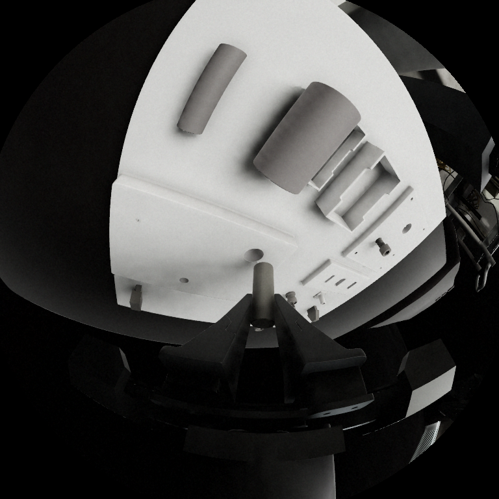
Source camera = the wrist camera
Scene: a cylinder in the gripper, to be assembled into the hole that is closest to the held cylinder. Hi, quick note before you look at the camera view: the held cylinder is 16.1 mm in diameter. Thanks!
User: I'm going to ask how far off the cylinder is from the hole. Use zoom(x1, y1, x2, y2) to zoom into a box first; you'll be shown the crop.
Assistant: zoom(220, 230, 320, 330)
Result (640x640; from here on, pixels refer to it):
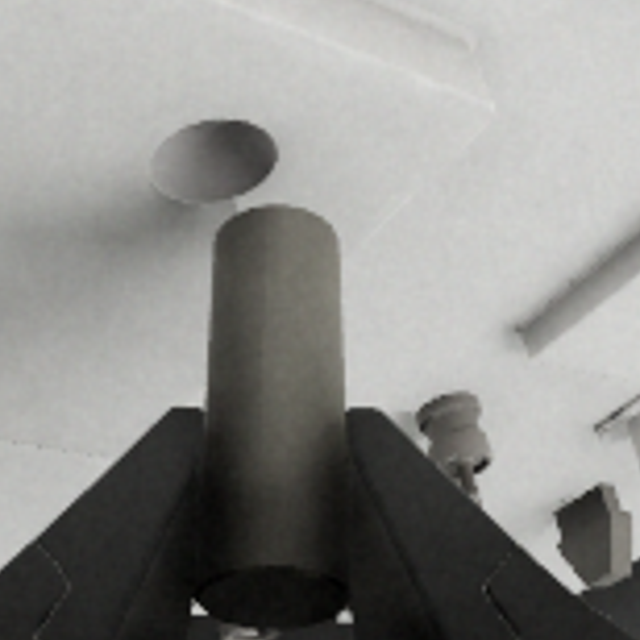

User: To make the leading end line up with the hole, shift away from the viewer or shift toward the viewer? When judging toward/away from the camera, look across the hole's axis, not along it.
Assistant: toward

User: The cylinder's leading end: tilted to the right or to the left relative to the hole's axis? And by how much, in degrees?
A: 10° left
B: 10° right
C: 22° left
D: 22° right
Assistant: B

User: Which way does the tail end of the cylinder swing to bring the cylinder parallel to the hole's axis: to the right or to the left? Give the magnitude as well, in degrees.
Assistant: 10° right

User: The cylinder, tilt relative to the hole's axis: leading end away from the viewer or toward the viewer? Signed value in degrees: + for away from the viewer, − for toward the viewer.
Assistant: 6

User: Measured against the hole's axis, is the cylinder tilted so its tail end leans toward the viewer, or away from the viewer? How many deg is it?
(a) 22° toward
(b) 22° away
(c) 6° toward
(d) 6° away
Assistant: c

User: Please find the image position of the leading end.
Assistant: (276, 244)

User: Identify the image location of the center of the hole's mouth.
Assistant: (213, 163)

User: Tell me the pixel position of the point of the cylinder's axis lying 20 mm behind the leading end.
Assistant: (275, 373)

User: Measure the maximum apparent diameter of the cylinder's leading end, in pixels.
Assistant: 126

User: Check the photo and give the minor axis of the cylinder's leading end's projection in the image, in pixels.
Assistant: 82

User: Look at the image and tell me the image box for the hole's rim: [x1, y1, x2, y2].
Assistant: [150, 120, 276, 203]

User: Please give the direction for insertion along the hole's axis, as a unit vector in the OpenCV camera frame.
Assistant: [-0.13, -0.74, 0.66]

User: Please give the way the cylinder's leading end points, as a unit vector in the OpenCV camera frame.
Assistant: [0.05, -0.68, 0.73]

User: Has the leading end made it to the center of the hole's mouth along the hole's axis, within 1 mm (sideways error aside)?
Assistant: no

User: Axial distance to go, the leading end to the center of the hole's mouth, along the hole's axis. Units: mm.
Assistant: 12 mm

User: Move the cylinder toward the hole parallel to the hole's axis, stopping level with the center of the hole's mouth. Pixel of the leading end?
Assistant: (260, 172)
